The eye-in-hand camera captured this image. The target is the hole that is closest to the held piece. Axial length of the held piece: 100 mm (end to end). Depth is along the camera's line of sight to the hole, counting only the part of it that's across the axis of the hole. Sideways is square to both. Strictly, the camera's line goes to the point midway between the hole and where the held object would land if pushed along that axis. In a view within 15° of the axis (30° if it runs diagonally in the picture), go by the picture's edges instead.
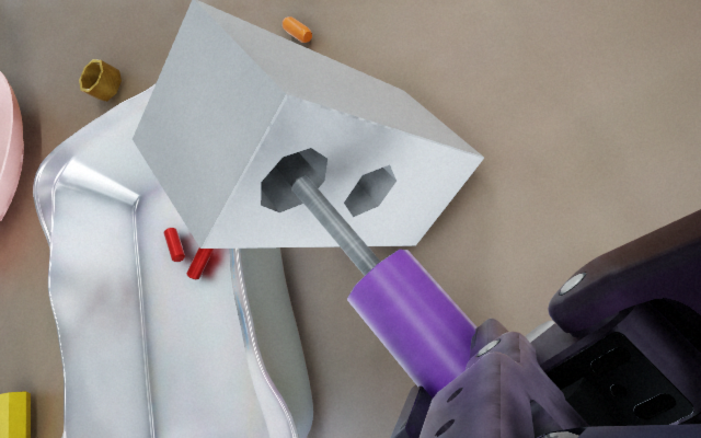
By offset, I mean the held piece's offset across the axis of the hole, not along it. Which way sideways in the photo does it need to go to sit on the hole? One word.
left

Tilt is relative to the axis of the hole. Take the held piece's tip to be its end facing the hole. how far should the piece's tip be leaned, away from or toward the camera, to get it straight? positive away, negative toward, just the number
+12.4°

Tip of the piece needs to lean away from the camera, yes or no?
Yes

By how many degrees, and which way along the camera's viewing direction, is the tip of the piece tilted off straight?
12.4° toward the camera
